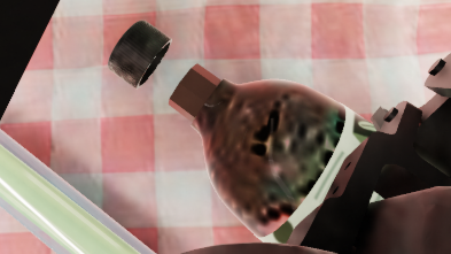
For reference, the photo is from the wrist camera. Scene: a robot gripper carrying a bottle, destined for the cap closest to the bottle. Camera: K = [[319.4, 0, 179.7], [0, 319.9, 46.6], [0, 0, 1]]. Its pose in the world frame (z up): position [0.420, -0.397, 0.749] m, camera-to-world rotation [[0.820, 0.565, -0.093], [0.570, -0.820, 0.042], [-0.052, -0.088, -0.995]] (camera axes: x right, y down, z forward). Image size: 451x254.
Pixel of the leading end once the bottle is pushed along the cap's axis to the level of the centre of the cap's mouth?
[155, 64]
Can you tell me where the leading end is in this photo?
[182, 83]
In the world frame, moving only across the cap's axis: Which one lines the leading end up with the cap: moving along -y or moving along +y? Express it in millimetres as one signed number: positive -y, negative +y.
0.0
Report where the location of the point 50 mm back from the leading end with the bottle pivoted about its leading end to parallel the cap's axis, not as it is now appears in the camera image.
[273, 147]
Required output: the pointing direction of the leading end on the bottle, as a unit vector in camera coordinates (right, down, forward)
[-0.80, -0.56, 0.21]
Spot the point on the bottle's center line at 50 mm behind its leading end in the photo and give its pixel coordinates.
[275, 150]
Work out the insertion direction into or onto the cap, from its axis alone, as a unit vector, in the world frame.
[-1.00, 0.00, 0.00]
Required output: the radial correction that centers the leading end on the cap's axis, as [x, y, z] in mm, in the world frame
[0.0, 0.0, 1.5]
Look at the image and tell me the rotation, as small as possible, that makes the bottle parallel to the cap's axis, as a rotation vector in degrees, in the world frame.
[0, 7, 0]
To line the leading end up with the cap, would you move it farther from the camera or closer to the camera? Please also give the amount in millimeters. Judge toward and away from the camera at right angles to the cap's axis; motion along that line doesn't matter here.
Unclear from this view: somewhere between 4.0 mm closer and 13.0 mm farther. A closer look or another angle would help.
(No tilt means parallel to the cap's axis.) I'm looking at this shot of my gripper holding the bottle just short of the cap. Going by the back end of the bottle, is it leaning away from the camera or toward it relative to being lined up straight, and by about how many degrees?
Toward the camera, 6.5°
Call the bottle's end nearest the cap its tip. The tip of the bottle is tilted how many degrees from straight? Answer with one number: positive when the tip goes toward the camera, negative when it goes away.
-6.5°
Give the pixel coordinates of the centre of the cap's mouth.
[154, 64]
